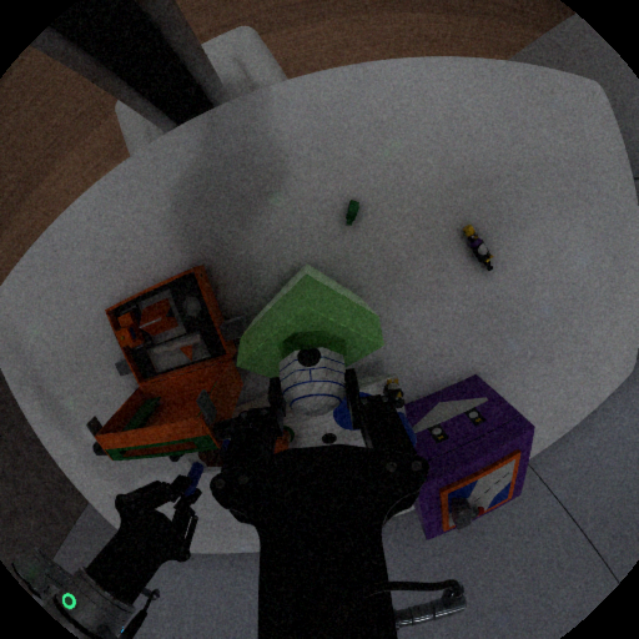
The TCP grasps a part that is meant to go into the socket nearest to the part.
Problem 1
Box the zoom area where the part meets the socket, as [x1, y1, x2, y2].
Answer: [220, 290, 360, 430]
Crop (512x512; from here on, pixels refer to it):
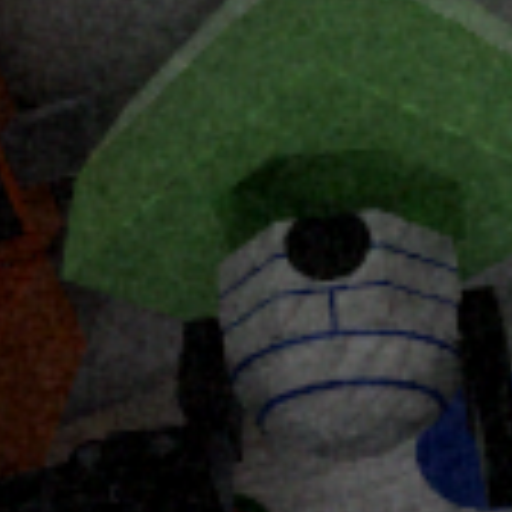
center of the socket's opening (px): (341, 222)
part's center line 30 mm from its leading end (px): (354, 442)
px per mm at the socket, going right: 5.9
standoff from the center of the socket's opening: 9 mm
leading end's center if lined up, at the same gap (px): (342, 269)
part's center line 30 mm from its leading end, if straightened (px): (342, 443)
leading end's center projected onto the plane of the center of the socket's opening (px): (338, 228)

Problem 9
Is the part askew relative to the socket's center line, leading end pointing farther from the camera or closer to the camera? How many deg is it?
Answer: farther, 1 degree

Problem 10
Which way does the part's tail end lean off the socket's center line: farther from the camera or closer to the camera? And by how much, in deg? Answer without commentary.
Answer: closer, 1 degree
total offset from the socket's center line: 2 mm
